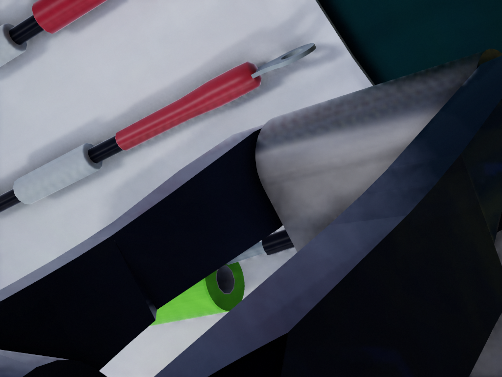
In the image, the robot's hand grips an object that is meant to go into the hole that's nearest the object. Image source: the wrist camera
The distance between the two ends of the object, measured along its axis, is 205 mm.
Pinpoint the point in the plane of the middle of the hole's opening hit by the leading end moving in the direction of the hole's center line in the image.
(224, 260)

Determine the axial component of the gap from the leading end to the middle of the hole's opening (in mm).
0.5

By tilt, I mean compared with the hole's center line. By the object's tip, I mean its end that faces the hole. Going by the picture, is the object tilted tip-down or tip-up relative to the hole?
tip-down

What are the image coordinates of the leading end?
(226, 259)

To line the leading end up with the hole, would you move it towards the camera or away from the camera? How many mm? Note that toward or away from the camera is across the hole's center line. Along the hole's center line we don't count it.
1.2 mm towards

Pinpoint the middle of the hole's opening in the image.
(225, 279)

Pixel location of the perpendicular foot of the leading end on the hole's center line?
(227, 279)

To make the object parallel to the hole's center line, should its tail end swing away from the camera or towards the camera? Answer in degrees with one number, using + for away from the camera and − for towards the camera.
-9

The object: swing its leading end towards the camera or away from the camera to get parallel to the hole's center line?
away
